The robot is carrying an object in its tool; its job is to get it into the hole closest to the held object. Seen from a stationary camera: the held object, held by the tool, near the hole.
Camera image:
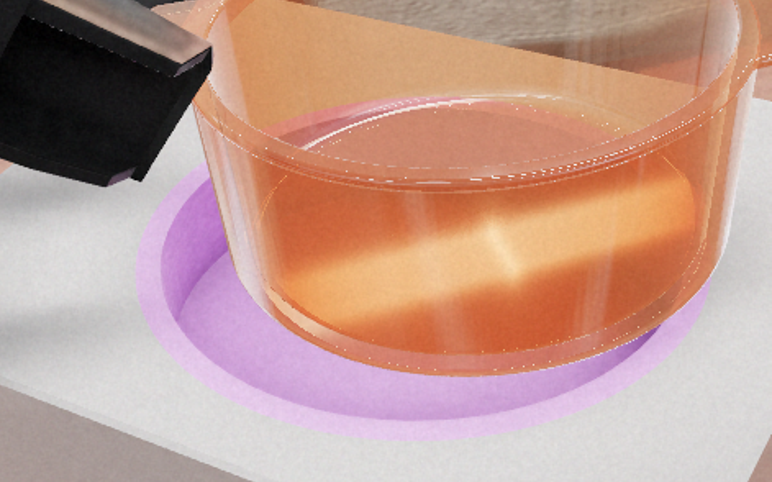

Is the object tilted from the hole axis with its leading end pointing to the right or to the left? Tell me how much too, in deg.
right, 2°
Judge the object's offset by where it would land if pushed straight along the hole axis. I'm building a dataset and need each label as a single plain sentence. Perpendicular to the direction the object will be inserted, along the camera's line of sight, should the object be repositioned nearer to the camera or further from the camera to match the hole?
It should be repositioned nearer to the camera.
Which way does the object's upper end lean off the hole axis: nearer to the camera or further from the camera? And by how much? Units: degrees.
0°
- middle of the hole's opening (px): (416, 243)
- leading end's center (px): (472, 224)
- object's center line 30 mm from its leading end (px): (465, 67)
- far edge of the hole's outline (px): (418, 108)
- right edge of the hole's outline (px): (682, 240)
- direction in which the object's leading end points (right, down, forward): [0.13, 0.79, 0.61]
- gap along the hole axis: 1.6 mm
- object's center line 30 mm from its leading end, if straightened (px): (473, 67)
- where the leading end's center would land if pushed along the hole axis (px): (472, 232)
